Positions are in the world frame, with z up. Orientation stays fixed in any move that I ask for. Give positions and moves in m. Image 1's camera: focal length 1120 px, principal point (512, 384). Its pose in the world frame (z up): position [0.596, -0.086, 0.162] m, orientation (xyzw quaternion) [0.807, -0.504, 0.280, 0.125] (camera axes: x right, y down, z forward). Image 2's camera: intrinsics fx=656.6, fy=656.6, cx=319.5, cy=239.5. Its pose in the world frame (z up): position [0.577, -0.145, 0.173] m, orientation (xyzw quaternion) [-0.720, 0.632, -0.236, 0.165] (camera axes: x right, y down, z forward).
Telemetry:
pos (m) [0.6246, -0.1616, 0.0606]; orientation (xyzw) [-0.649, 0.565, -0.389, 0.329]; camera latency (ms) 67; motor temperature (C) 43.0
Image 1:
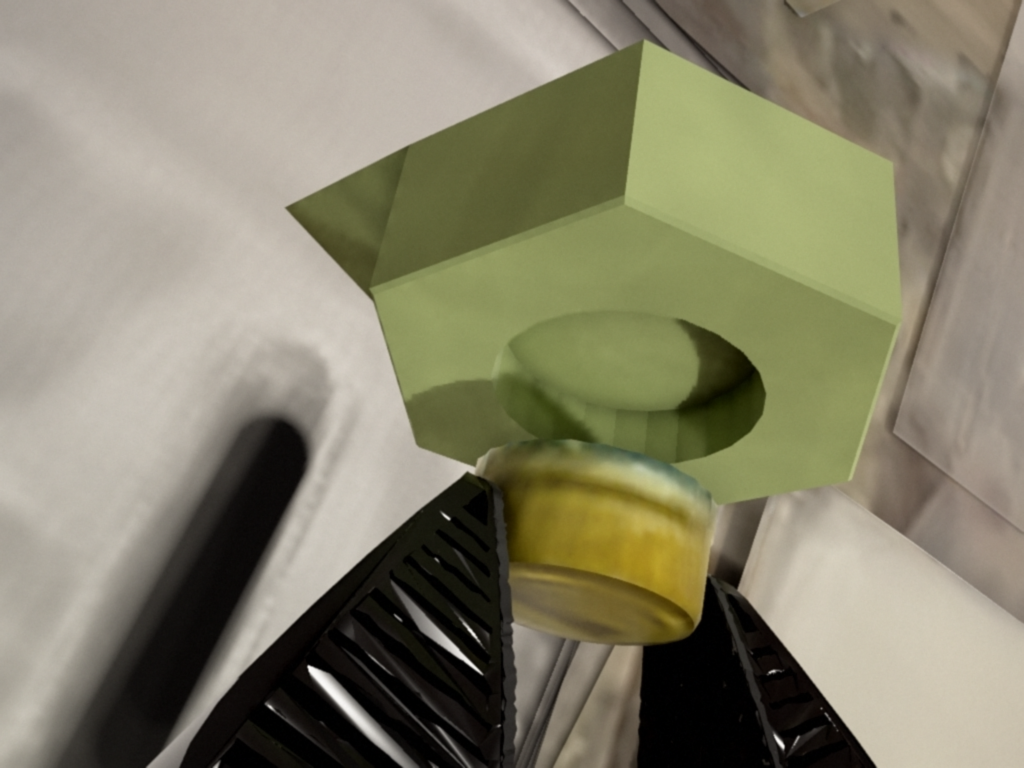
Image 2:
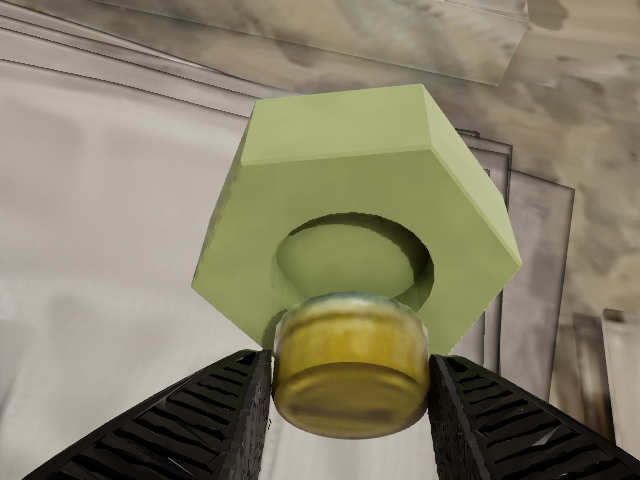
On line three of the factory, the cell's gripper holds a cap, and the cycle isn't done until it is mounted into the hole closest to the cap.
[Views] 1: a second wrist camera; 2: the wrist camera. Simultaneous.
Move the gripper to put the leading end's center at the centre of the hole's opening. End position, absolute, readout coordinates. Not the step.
[0.6371, -0.1607, 0.0614]
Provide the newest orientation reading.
[-0.649, 0.565, -0.389, 0.329]
